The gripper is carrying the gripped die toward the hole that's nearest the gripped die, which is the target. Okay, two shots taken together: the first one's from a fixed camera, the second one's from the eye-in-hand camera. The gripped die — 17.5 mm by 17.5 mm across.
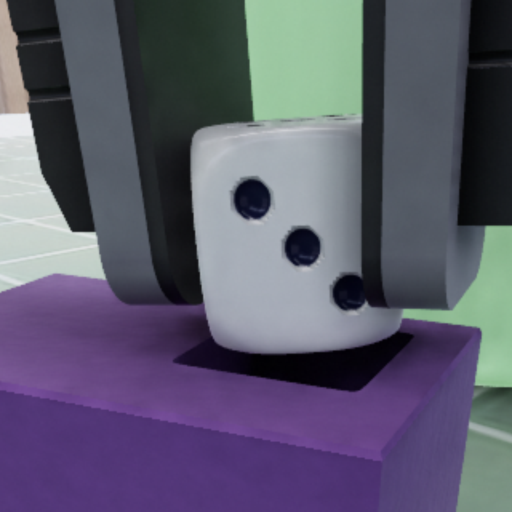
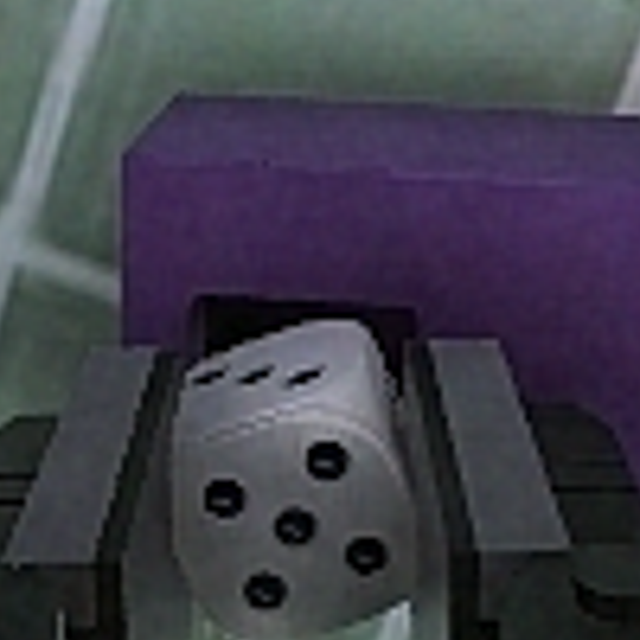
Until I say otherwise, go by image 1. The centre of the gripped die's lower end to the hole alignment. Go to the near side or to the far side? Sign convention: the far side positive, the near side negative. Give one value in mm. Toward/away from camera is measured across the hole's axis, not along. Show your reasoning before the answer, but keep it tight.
Image 1: leading end at (305, 330), hole at (298, 347)
Image 2: leading end at (297, 433), hole at (299, 409)
Let g be the gap along the axis, d the offset away from image 1's camera, and s the offset to the right in image 1
s ≈ 0.6 mm
In image 1 it looks 1.6 mm out along the axis: 0.95 g + 0.3 d = 1.6
In image 2 it looks 1.9 mm out along the axis: 0.37 g + 0.78 d + 0.5 s = 1.9
Solving: g = 1.2 mm, d = 1.5 mm
=> -1.5
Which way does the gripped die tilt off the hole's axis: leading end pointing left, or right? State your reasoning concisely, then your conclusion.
Leading end at (305, 330)
10 mm back along its center line: (299, 216)
If it were straight, that would be at (308, 217)
The difference has a component of 8.9 px left
At about 11.18 px/mm, that's 8.9 / 11.18 = 0.8 mm
Its tail end leans asin(0.8 / 10) = 5° that way, so its leading end points right
=> right
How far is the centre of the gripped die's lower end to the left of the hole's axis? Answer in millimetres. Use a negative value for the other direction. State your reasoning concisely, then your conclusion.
Leading end at (305, 330), hole at (298, 347)
Gap along the axis ≈ 1.2 mm
Pushed straight in, it lands at (305, 343)
Its miss has a component of 6.2 px right
Scale that way ≈ 10.39 px/mm
Offset = 6.2 / 10.39 = 0.6 mm
=> -0.6
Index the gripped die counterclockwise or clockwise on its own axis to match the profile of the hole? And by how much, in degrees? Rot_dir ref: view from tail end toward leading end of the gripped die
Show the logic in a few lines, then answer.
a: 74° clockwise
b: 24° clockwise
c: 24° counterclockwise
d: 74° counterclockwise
Across its leading end, its midline runs from (215, 336) to (396, 324)
Matched to the hole, that would run from (224, 326) to (393, 334)
So it's rolled about 24° counterclockwise
=> b
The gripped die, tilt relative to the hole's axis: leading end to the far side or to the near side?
near side
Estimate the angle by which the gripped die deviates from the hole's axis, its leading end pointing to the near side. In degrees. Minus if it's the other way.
2
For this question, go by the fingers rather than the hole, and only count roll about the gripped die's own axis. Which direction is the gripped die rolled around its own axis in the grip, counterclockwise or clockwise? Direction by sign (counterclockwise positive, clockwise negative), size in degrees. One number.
20
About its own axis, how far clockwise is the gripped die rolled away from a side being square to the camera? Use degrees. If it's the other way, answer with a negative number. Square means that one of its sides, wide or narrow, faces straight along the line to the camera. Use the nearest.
-1
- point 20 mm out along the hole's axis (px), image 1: (304, 104)
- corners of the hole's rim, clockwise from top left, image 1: (167, 362), (252, 312), (417, 334), (358, 393)
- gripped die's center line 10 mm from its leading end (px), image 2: (296, 485)
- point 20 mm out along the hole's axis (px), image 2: (273, 515)
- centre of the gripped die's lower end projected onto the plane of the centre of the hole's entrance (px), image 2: (298, 427)
